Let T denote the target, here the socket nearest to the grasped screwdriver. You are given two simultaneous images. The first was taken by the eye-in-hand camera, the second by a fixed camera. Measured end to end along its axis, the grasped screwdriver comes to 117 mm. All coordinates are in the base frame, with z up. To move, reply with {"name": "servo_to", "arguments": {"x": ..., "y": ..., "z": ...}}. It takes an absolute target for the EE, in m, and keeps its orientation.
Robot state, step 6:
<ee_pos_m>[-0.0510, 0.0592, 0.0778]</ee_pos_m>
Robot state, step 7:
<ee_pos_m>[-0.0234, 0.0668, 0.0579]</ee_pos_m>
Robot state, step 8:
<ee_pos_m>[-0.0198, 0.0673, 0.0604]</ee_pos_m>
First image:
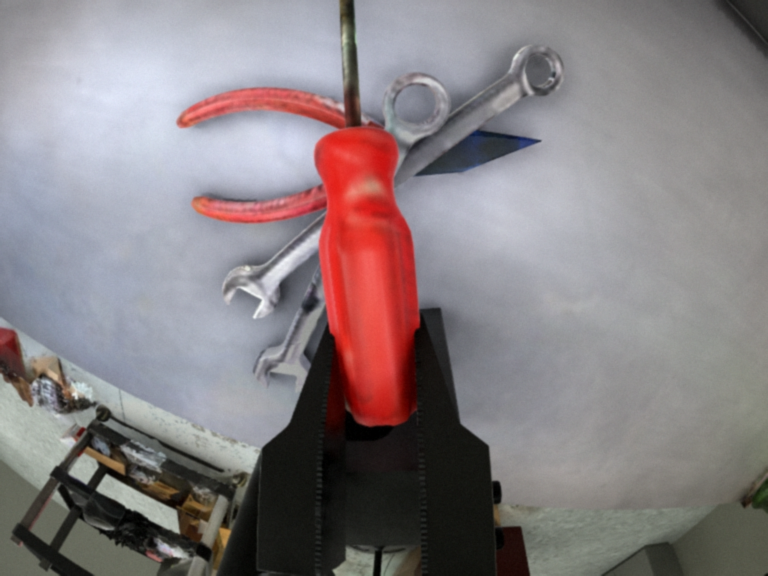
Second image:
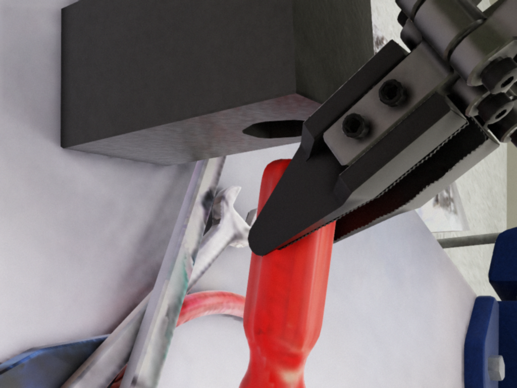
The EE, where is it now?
[-0.0198, 0.0673, 0.0604]

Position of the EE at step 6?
[-0.0510, 0.0592, 0.0778]
